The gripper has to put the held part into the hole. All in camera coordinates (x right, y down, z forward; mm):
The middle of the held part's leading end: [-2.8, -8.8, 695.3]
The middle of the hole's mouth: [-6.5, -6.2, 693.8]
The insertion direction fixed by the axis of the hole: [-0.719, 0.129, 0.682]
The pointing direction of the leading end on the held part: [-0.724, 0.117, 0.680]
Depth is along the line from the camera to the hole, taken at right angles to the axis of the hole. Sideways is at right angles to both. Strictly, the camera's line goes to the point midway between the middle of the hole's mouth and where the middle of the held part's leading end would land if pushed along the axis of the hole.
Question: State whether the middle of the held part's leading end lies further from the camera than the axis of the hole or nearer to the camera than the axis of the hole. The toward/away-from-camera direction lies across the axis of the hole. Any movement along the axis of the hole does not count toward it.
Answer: Further
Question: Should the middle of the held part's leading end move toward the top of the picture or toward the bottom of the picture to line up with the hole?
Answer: Down
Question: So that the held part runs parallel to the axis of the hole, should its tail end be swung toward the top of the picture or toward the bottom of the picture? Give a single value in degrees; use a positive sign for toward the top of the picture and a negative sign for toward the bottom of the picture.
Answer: 1
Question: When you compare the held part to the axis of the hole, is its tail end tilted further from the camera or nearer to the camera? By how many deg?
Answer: 0°
